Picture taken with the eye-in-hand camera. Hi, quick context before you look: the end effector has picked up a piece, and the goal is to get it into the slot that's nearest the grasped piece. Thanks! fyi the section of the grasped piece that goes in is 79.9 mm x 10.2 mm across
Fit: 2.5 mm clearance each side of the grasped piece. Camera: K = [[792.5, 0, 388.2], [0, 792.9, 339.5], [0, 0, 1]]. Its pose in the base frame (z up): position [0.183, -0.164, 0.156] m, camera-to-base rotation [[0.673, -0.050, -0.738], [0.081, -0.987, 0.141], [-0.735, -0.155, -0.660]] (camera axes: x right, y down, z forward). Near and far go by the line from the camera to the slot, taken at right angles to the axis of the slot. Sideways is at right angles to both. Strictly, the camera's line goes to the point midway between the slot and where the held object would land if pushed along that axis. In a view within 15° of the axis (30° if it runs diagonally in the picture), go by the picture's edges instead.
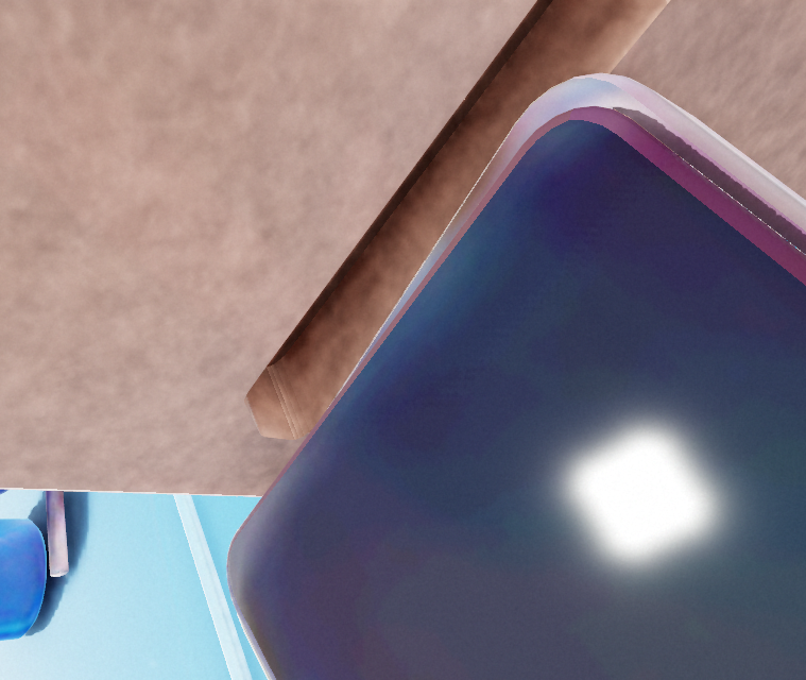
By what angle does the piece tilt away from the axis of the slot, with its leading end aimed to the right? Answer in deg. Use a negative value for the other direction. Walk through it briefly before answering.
Leading end at (365, 358)
30 mm back along its center line: (531, 580)
If it were straight, that would be at (485, 601)
The difference has a component of 48.3 px to the right
At about 10.92 px/mm, that's 48.3 / 10.92 = 4.4 mm
Its tail end leans asin(4.4 / 30) = 8° that way, so its leading end points to the left
So: -8
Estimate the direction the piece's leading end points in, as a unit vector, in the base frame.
[-0.70, 0.70, 0.16]
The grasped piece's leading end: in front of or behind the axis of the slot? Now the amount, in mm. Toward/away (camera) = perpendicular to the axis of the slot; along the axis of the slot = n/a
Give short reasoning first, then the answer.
Leading end at (365, 358), slot at (434, 217)
Gap along the axis ≈ 12.8 mm
Pushed straight in, it lands at (327, 281)
Its miss has a component of 1.4 px away from the viewer
Scale that way ≈ 5.55 px/mm
Offset = 1.4 / 5.55 = 0.3 mm
So: Behind, 0.3 mm
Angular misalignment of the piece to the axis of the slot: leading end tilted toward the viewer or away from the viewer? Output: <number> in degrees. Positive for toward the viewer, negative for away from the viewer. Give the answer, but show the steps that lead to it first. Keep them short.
If it were straight, the piece would be seen about 54° from end-on
It's seen about 59° from end-on
Its tail end leans 59 - 54 = 5° away from the viewer, so its leading end points toward the viewer
So: 5
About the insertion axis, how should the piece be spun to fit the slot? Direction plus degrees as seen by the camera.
CW 2°
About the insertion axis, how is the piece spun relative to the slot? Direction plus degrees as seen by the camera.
CCW 2°
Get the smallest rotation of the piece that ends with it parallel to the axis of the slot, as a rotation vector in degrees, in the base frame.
[-7, -6, -4]
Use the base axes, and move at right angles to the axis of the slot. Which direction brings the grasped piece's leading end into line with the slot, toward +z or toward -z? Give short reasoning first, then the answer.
Move to the right ≈ 15.1 mm, along [0.64, 0.55, -0.53]
Move away from the viewer ≈ -0.2 mm, along [-0.40, -0.34, -0.85]
z: 15.1 × -0.53 + -0.2 × -0.85 = -7.8 mm
So: -z
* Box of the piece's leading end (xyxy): [230, 94, 546, 548]
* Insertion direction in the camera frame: [-0.38, -0.72, 0.59]
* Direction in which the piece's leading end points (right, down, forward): [-0.53, -0.68, 0.51]
